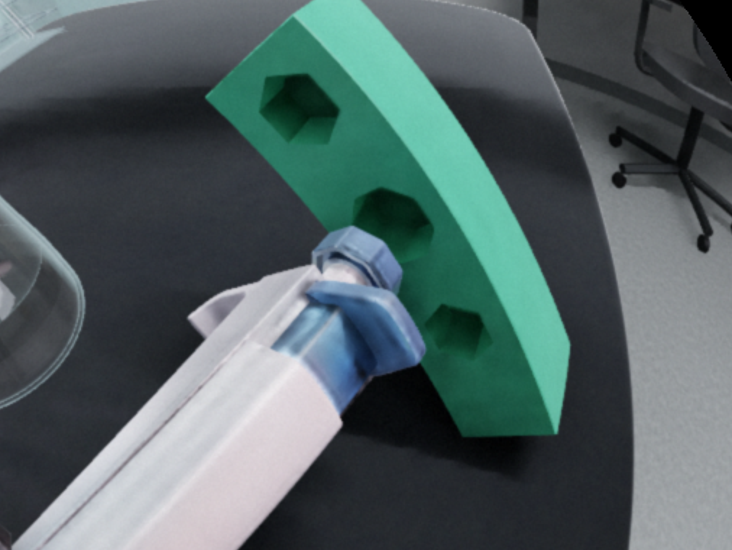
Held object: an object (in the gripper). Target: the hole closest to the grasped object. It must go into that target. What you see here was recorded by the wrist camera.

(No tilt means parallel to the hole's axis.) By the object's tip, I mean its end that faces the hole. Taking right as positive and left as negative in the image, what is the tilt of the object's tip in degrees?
9°
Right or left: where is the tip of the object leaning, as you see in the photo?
right
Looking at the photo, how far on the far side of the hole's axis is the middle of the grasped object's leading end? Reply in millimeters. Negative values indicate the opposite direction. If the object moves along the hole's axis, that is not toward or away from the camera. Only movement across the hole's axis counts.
-0.6
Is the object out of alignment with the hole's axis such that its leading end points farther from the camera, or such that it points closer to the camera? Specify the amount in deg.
8° closer
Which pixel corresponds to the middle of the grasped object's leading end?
(365, 261)
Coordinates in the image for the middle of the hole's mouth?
(391, 226)
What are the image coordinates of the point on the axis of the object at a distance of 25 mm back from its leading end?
(299, 343)
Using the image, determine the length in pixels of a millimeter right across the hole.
4.5
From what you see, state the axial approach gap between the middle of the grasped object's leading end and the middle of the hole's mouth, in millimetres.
15.6
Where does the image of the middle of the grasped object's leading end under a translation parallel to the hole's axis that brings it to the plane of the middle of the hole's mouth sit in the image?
(385, 220)
